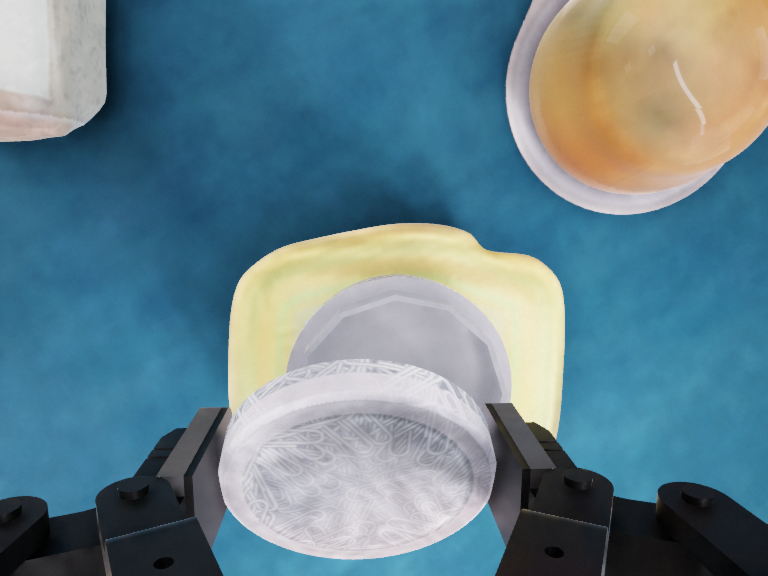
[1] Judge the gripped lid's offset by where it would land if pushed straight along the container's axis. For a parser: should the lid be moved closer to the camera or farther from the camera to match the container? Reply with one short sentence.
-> It should be moved closer to the camera.
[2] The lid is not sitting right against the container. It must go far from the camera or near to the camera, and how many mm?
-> Near to the camera, by 6 mm.
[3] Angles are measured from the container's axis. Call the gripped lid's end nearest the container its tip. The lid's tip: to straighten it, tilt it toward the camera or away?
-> Away, by 28°.
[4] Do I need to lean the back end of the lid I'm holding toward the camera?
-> Yes.
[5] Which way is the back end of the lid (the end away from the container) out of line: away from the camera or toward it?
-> Away from the camera
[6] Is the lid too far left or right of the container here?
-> left
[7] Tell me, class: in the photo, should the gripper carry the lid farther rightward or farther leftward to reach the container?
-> It should carry it farther rightward.
